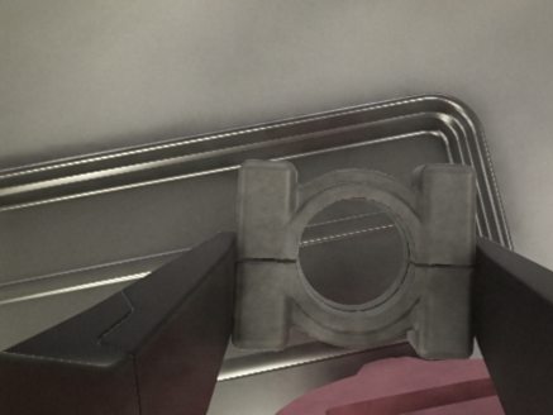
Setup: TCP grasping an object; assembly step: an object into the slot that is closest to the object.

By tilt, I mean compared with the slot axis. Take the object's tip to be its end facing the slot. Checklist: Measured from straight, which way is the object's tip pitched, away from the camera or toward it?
The tip is pitched 5° away from the camera.

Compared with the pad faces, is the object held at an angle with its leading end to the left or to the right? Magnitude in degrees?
left, 1°

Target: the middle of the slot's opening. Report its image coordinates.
[418, 400]

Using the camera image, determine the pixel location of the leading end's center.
[351, 349]

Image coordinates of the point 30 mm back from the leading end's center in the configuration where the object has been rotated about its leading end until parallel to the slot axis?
[327, 208]

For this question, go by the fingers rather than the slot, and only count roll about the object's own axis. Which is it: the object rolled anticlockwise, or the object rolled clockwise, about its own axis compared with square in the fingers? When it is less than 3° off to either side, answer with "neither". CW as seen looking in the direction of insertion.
neither

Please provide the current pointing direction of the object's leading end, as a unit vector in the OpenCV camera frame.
[-0.04, 1.00, -0.07]

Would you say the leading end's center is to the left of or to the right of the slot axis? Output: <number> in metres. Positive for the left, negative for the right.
+0.0133

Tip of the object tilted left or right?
Left

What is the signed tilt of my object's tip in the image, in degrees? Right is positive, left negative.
-12°

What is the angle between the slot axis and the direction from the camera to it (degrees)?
74°

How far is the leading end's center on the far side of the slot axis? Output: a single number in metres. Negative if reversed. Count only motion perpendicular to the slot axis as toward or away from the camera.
-0.0382

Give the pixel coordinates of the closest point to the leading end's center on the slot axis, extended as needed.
[401, 315]

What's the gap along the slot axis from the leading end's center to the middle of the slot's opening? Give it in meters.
0.0228 m

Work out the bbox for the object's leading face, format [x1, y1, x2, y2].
[231, 338, 475, 363]

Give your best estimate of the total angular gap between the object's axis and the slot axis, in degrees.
13°
